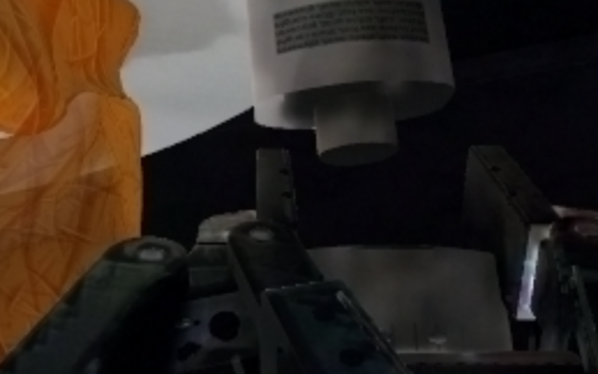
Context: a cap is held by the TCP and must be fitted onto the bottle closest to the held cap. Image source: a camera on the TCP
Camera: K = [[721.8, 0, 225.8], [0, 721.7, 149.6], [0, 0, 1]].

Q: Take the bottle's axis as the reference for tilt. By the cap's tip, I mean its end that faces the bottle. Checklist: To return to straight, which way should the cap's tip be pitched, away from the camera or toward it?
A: The tip should be pitched 9° toward the camera.

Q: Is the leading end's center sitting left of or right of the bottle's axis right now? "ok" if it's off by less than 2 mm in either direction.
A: Right

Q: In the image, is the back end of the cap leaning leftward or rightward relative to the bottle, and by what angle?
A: Leftward, 3°

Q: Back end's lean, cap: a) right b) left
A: b

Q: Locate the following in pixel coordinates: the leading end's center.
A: [385, 265]

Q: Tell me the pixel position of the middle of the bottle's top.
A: [358, 154]

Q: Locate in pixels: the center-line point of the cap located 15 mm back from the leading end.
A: [390, 335]

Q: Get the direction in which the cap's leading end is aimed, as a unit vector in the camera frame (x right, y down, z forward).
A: [0.02, -0.91, 0.42]

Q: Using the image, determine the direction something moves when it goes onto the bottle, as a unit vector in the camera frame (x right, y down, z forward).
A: [-0.07, -0.95, 0.30]

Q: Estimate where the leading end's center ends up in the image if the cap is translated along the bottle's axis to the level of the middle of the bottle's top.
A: [370, 153]

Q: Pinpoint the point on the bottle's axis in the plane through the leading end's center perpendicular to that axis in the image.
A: [373, 266]
